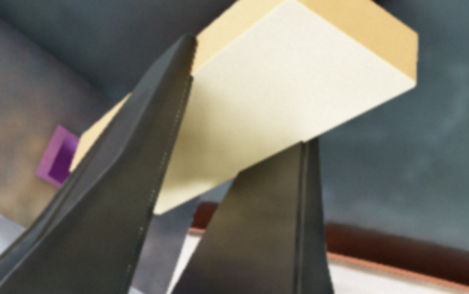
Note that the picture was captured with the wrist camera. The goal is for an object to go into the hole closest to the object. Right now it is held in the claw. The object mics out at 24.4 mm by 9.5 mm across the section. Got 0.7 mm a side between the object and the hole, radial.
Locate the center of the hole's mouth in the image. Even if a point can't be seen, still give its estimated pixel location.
(98, 181)
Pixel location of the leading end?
(119, 176)
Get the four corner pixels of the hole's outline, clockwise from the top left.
(66, 135), (144, 187), (129, 225), (47, 175)
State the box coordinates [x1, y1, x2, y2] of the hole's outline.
[47, 135, 144, 225]
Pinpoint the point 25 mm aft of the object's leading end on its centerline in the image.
(175, 139)
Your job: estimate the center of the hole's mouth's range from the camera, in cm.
15.7 cm
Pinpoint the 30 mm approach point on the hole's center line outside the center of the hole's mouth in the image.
(176, 167)
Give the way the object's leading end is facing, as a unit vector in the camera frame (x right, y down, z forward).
[-0.51, 0.34, 0.79]
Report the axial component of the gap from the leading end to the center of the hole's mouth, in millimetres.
9.0
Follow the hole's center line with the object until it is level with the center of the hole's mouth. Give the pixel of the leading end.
(99, 180)
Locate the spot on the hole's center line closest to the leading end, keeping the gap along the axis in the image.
(119, 177)
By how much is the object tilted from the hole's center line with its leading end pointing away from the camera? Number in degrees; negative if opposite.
5
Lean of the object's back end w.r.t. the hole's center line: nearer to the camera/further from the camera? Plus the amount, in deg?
5° nearer
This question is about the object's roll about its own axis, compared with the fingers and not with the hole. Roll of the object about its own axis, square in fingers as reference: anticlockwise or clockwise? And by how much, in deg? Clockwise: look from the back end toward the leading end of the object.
0°
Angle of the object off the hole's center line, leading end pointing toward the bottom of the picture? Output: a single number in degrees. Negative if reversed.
12
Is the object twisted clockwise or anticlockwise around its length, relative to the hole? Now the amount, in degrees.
2° anticlockwise
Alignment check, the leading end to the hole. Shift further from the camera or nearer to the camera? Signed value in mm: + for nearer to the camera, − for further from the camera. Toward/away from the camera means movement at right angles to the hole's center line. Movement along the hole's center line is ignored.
0.2
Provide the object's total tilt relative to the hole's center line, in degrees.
13
